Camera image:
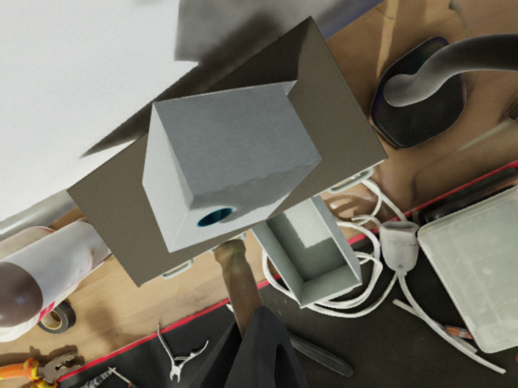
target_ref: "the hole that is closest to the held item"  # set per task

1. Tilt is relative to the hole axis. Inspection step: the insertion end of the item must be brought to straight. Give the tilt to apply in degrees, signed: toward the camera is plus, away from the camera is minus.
8°
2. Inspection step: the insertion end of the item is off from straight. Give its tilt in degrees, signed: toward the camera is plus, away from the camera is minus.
-8°
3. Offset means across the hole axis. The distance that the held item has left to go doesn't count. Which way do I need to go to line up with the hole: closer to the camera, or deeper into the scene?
Closer to the camera.
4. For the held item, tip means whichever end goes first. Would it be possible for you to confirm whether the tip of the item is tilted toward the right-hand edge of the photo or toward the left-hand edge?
It is tilted toward the right-hand edge.
